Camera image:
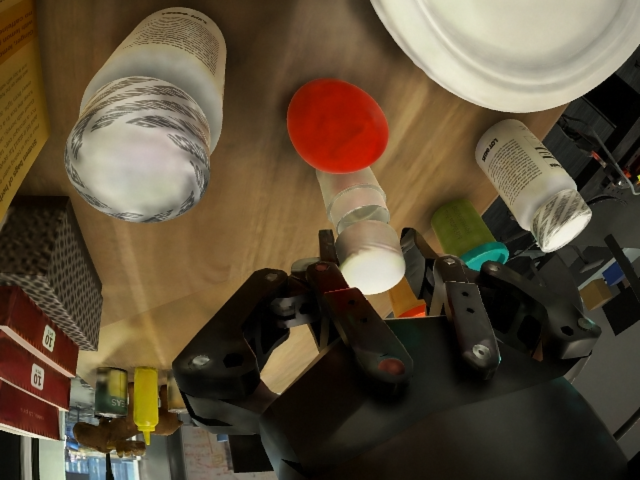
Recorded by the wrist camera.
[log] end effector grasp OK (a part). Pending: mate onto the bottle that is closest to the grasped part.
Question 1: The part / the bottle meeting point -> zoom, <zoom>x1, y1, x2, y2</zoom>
<zoom>280, 170, 410, 300</zoom>
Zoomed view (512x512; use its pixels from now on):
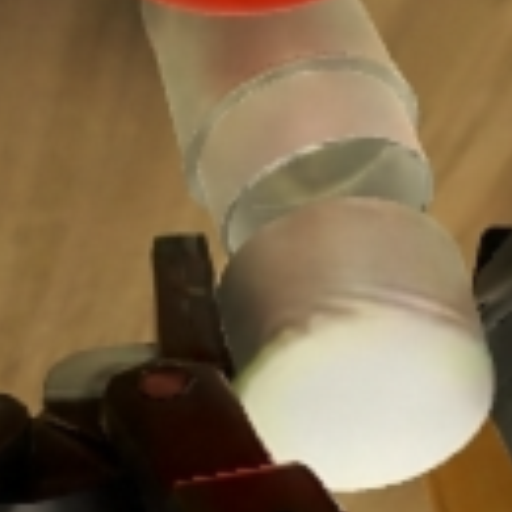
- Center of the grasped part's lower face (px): (341, 296)
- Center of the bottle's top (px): (328, 215)
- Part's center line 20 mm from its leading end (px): (366, 413)
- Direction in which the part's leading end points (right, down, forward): [-0.06, -0.68, 0.73]
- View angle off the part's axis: 45°
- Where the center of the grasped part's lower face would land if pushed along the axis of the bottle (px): (318, 233)
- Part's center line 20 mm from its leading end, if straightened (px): (386, 427)

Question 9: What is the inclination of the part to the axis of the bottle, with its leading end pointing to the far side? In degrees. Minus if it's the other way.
12

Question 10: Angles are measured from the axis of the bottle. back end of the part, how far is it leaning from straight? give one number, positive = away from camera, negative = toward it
-12°

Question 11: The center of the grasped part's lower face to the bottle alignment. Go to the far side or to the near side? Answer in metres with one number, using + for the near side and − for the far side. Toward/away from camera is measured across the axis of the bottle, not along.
0.0029

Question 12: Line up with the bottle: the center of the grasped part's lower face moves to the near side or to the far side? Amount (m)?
Near side, 0.0029 m

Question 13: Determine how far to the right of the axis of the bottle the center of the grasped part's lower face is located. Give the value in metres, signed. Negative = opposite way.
-0.0020

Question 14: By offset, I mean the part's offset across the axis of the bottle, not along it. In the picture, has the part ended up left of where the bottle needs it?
Yes

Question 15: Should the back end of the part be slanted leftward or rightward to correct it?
It should be slanted rightward.
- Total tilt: 13°
